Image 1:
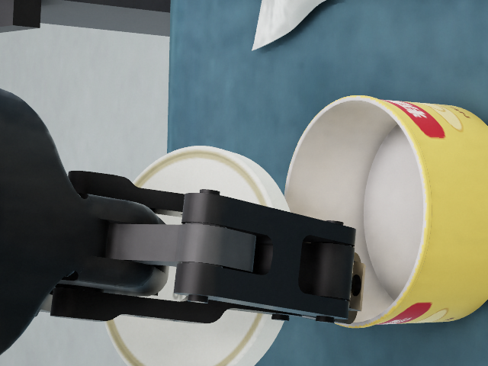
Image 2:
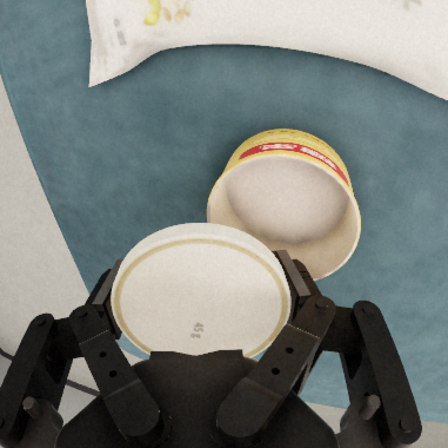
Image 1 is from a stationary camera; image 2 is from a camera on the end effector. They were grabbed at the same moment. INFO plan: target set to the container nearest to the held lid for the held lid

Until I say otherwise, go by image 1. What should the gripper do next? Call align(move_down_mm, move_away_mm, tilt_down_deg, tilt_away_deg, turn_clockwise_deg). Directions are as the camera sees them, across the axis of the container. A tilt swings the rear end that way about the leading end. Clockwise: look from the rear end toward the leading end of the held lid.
align(-18.1, -30.1, 8, 16, 0)
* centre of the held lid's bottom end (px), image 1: (202, 269)
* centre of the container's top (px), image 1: (349, 211)
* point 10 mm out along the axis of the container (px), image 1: (323, 210)
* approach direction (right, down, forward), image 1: [0.83, 0.03, 0.55]
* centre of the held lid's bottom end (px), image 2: (200, 300)
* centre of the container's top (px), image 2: (282, 228)
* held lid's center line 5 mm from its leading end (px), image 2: (200, 308)
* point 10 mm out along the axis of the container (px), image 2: (280, 241)
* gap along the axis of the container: 34.5 mm
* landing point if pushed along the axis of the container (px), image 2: (220, 250)
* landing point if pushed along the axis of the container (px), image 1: (292, 268)
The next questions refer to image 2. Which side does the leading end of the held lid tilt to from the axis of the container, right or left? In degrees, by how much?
14.0° left
